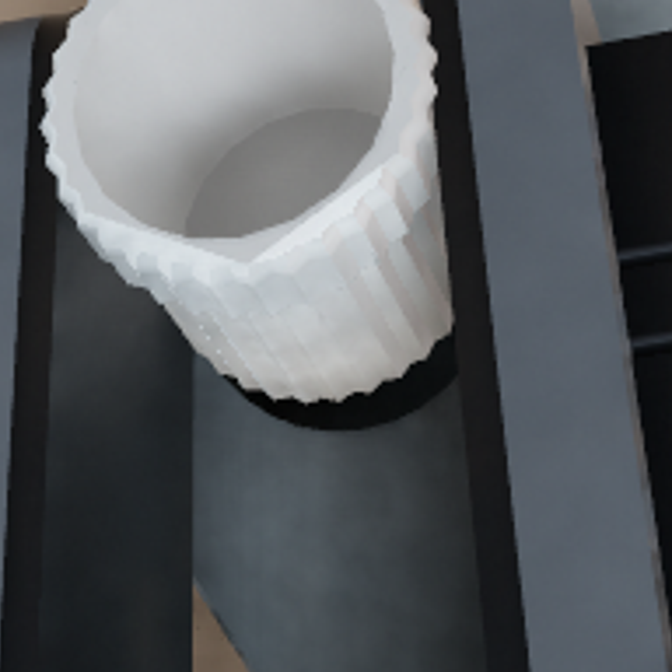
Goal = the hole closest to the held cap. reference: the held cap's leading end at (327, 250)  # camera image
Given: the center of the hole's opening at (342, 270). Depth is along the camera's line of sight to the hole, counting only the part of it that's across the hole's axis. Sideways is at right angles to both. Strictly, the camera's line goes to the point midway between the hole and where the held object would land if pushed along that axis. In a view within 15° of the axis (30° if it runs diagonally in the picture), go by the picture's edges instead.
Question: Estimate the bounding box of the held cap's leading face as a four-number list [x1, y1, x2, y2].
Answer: [172, 100, 489, 412]
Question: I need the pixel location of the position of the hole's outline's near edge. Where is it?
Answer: (424, 405)
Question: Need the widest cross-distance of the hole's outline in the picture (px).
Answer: 318
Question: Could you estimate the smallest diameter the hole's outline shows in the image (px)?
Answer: 301
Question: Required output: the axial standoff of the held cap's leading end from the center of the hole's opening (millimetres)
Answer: 15.6
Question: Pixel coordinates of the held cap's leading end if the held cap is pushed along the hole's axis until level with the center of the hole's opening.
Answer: (382, 341)
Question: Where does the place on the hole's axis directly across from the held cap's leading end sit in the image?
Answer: (285, 174)
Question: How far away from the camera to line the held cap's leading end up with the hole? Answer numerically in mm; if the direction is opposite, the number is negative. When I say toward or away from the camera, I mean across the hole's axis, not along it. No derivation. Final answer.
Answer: +4.6
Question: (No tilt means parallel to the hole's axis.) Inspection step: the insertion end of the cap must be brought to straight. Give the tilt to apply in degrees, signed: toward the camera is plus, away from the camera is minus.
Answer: -6.7°
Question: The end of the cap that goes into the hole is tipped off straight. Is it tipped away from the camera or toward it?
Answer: toward
